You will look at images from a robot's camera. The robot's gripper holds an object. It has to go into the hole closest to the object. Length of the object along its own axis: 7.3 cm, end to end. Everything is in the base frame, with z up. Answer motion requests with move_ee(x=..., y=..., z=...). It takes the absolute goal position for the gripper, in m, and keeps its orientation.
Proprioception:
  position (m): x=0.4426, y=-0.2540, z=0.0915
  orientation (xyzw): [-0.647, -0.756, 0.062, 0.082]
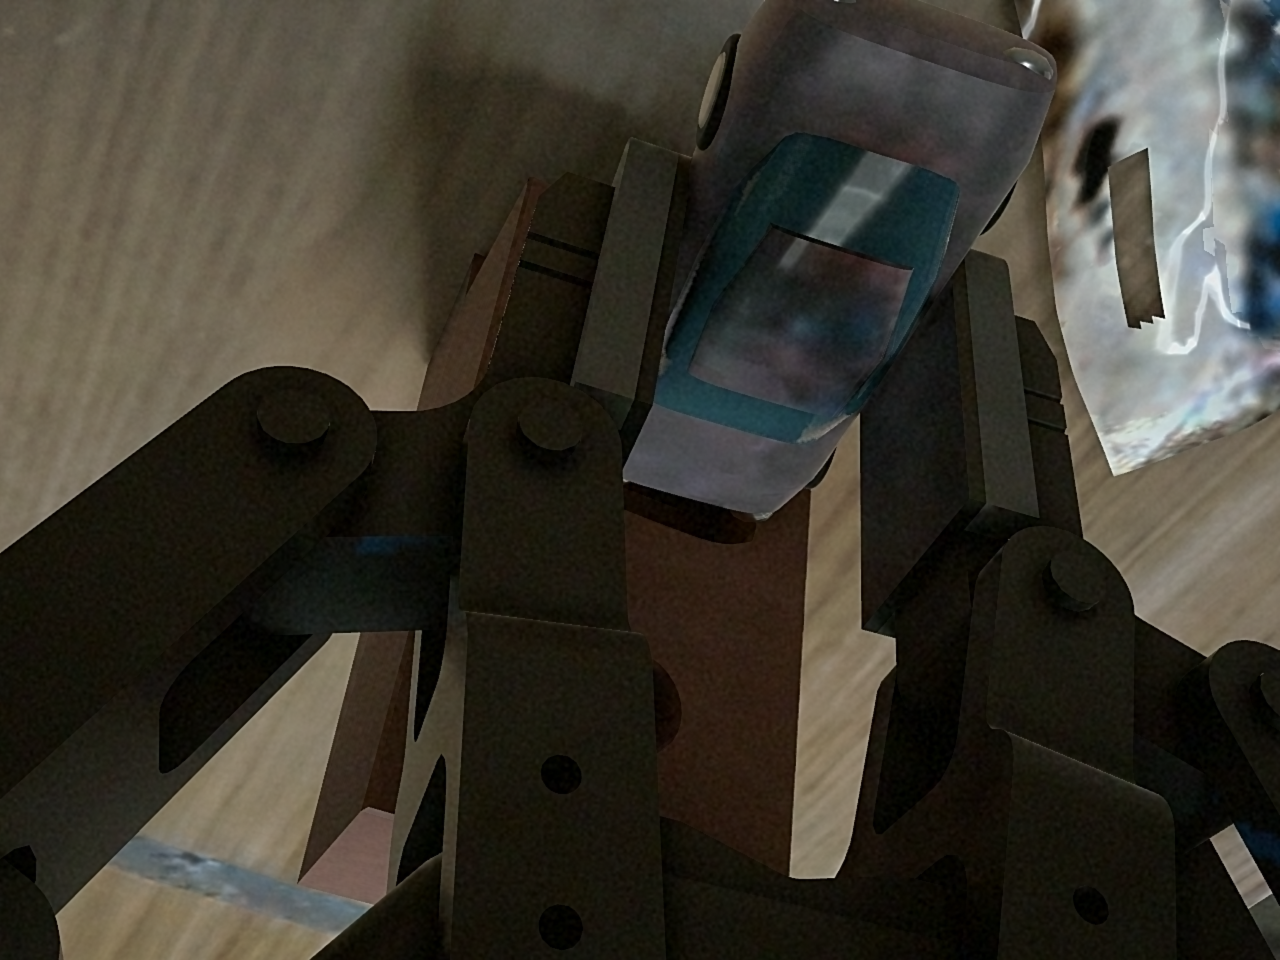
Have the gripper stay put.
move_ee(x=0.4426, y=-0.2540, z=0.0915)
